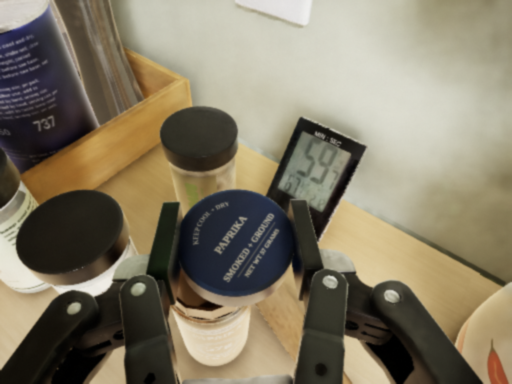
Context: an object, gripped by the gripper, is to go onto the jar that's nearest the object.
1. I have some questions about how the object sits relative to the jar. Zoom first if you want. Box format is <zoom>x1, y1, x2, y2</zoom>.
<zoom>100, 114, 370, 384</zoom>
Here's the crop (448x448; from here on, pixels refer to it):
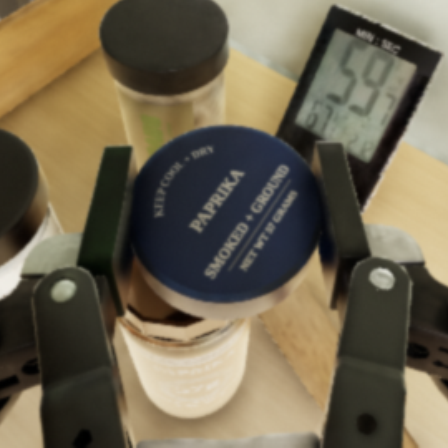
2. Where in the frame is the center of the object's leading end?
[225, 226]
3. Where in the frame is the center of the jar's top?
[180, 251]
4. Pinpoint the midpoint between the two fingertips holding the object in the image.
[224, 164]
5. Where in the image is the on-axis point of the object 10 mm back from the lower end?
[225, 209]
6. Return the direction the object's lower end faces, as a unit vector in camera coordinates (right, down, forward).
[-0.04, 0.57, 0.82]
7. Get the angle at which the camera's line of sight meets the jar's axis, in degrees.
28°
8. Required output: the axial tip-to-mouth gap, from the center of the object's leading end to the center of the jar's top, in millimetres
13 mm
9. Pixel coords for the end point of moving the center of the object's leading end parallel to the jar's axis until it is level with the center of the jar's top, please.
[226, 249]
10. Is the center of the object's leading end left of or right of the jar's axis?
right
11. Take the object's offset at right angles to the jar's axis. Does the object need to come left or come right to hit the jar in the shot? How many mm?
Left, 13 mm
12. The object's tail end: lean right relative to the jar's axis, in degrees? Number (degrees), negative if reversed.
-1
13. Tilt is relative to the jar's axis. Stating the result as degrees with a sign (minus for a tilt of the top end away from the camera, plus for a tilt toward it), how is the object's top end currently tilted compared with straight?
+5°
